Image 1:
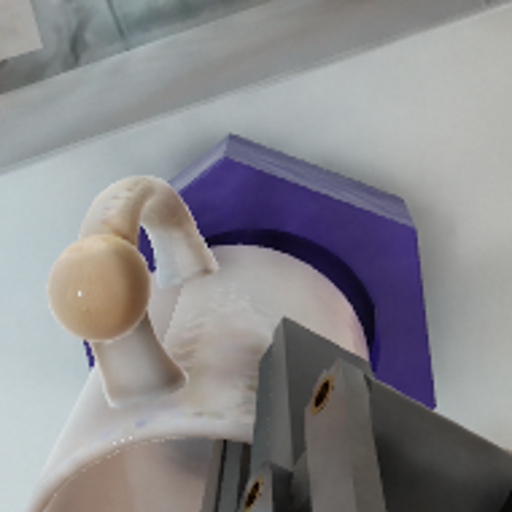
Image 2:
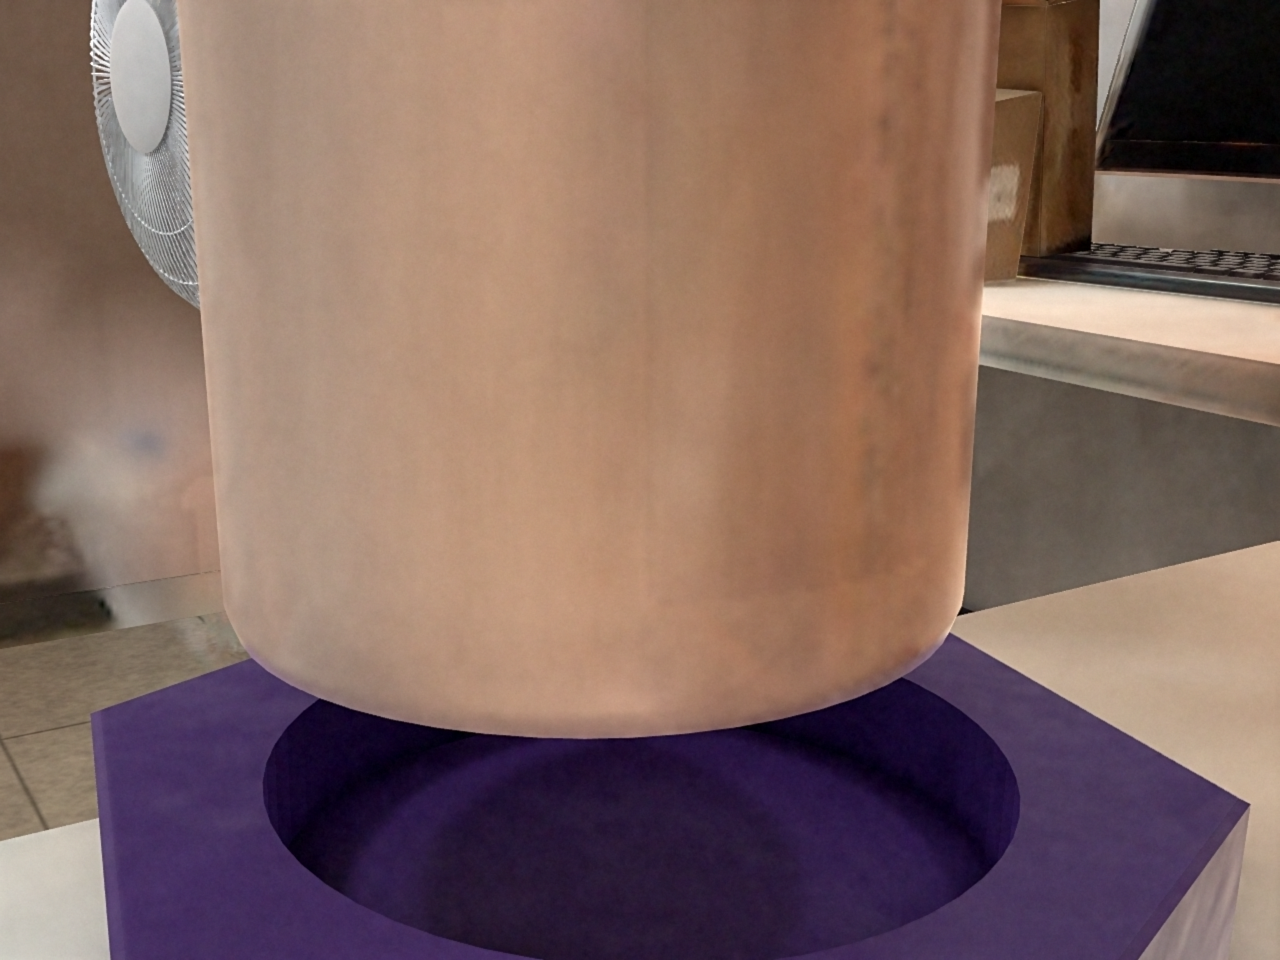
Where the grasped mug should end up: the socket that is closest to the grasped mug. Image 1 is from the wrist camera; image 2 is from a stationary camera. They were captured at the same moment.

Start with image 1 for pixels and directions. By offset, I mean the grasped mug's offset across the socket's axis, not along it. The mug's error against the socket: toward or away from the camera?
Toward
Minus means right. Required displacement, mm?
-5.1 mm
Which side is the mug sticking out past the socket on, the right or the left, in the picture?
left
